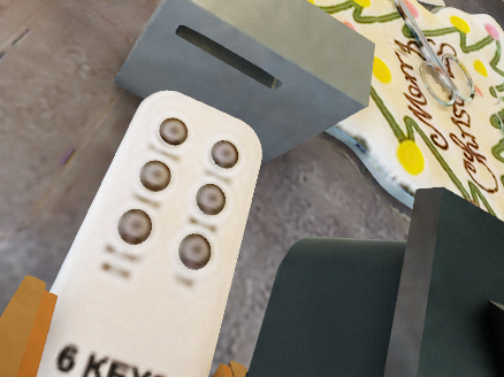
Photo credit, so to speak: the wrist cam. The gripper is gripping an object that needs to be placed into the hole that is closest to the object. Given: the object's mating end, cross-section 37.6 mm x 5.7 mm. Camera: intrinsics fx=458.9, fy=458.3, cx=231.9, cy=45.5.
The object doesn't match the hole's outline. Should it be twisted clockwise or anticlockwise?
clockwise

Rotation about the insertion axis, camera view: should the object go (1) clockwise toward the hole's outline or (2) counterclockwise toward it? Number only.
1

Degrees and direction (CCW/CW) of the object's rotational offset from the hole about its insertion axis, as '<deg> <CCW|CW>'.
7 CCW
